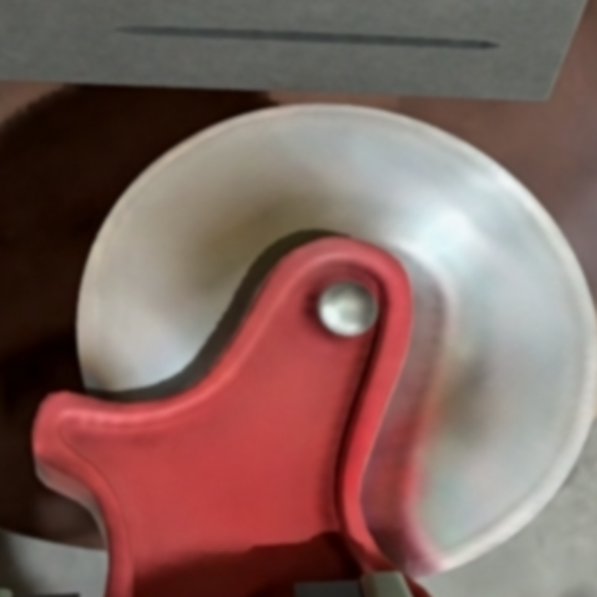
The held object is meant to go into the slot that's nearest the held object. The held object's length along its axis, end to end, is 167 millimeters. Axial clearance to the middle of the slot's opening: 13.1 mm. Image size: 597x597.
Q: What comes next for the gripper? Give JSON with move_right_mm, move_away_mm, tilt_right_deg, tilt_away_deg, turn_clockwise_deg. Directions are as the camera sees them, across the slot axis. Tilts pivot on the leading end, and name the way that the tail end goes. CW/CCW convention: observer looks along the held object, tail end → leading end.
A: {"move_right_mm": -2.7, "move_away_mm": 0.3, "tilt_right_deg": 0, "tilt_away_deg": 0, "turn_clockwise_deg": 0}
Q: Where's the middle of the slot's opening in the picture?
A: (309, 37)
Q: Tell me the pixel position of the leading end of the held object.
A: (330, 104)
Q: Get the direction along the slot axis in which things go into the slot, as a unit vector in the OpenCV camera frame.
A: [-0.02, -0.78, 0.62]
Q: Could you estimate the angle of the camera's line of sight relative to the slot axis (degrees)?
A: 52 degrees
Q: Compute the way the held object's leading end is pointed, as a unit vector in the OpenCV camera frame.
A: [-0.03, -0.78, 0.63]
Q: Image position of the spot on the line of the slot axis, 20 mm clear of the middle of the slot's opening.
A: (313, 145)
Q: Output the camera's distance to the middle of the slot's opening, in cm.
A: 23.8 cm
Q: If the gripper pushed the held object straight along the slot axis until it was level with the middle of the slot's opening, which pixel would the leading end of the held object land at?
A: (327, 35)
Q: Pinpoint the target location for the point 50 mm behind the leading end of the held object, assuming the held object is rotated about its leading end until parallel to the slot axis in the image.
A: (345, 422)
